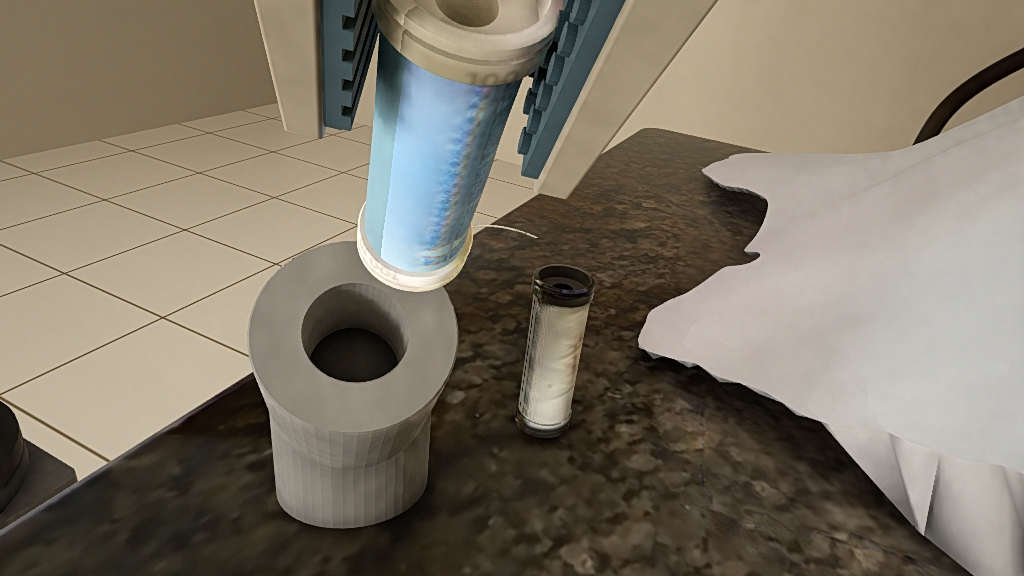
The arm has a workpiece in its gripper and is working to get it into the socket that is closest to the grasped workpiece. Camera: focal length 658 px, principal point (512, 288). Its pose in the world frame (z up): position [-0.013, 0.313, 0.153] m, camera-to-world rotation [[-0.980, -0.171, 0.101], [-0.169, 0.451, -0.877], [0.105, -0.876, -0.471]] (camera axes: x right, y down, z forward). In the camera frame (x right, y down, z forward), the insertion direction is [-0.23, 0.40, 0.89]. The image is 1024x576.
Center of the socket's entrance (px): (356, 331)
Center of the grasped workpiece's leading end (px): (413, 242)
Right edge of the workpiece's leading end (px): (467, 251)
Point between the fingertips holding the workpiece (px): (448, 83)
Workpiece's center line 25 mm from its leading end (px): (430, 165)
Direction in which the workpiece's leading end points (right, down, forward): [-0.23, 0.40, 0.88]
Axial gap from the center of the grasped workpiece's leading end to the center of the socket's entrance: 30.8 mm
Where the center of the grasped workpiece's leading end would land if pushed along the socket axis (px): (399, 304)
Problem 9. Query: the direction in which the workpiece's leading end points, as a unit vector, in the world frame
[0.25, -0.55, -0.80]
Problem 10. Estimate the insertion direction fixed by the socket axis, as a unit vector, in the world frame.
[0.25, -0.56, -0.79]
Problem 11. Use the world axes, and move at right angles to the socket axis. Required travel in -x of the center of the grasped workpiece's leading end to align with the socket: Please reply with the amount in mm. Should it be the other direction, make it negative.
-7.0
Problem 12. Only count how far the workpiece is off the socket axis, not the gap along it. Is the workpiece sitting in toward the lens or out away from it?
out
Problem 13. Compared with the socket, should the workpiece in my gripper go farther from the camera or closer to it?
It should go closer to the camera.
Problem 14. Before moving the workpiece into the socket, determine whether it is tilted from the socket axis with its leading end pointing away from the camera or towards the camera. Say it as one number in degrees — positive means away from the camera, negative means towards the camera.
0
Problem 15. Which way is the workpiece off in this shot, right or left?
It's off to the right.
